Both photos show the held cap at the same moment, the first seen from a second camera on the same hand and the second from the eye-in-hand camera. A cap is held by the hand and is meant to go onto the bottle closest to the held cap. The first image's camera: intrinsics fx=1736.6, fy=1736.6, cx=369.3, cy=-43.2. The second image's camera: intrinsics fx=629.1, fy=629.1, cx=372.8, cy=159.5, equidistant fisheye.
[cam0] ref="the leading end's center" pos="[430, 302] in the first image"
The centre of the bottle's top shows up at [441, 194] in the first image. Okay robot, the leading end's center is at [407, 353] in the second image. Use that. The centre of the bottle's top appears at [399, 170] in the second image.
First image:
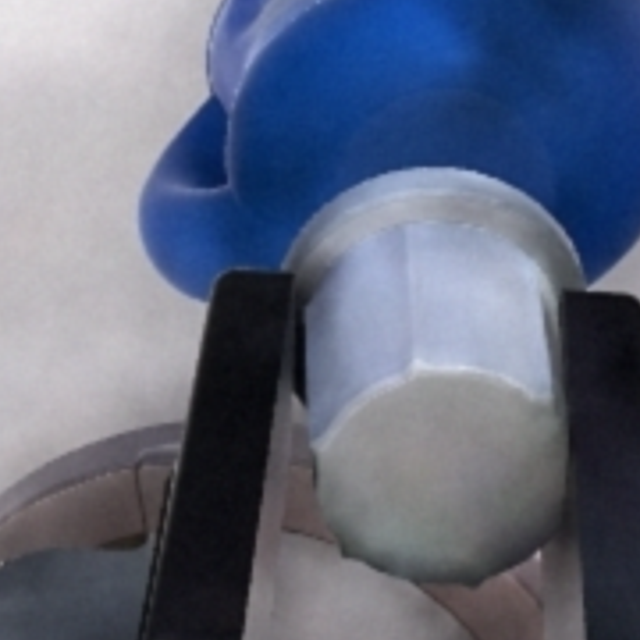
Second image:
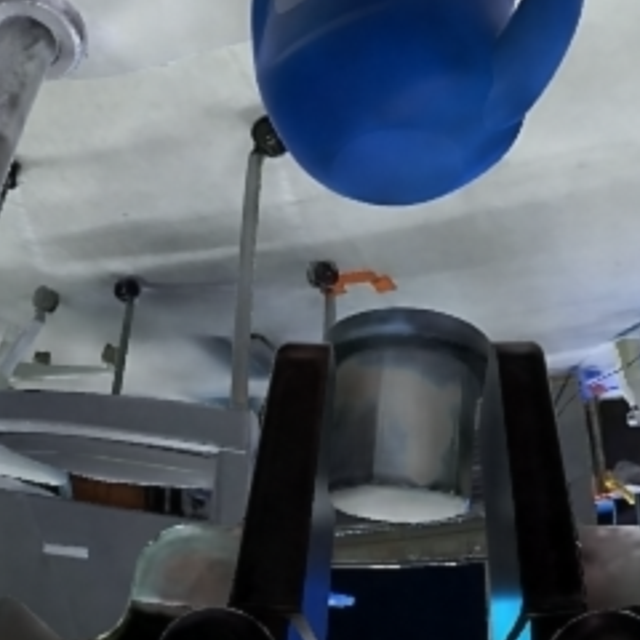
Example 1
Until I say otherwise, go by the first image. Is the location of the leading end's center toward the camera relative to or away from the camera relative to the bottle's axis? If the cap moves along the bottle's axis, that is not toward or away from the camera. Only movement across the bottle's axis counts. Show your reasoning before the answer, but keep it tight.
The first image: leading end at [430, 302], bottle at [441, 194]
The second image: leading end at [407, 353], bottle at [399, 170]
Let g be the gap along the axis, d the offset away from the first image's camera, and s the offset to the right in the first image
s ≈ -0.2 mm
In the first image it looks 9.0 mm out along the axis: 0.32 g + 0.95 d = 9.0
In the second image it looks 27.5 mm out along the axis: 0.8 g - 0.6 d - 0.03 s = 27.5
Solving: g = 33.1 mm, d = -1.7 mm
Answer: toward
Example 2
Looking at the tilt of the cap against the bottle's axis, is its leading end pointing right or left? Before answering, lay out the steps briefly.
Leading end at [430, 302]
20 mm back along its center line: [443, 449]
If it were straight, that would be at [421, 406]
The difference has a component of 26.2 px right
At about 13.66 px/mm, that's 26.2 / 13.66 = 1.9 mm
Its tail end leans asin(1.9 / 20) = 5° that way, so its leading end points left
Answer: left
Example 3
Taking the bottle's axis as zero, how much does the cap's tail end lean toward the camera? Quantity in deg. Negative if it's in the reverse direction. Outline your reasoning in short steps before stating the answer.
If it were straight, the cap would be seen about 22° from end-on
It's seen about 32° from end-on
Its tail end leans 32 - 22 = 10° away from the camera, so its leading end points toward the camera
Answer: -10
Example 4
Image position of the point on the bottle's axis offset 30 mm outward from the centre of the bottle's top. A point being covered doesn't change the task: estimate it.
[432, 306]
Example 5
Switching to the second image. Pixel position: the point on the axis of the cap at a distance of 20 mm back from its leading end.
[397, 479]
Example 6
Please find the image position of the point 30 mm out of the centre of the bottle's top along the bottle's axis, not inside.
[405, 330]
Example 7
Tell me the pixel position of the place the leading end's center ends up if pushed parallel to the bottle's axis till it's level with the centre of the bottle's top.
[400, 175]
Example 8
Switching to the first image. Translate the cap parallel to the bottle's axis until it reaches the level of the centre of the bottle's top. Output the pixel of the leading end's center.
[441, 179]
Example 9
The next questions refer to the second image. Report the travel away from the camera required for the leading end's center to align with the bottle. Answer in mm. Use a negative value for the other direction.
-1.6
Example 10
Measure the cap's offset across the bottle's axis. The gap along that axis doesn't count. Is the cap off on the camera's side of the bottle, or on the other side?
the other side
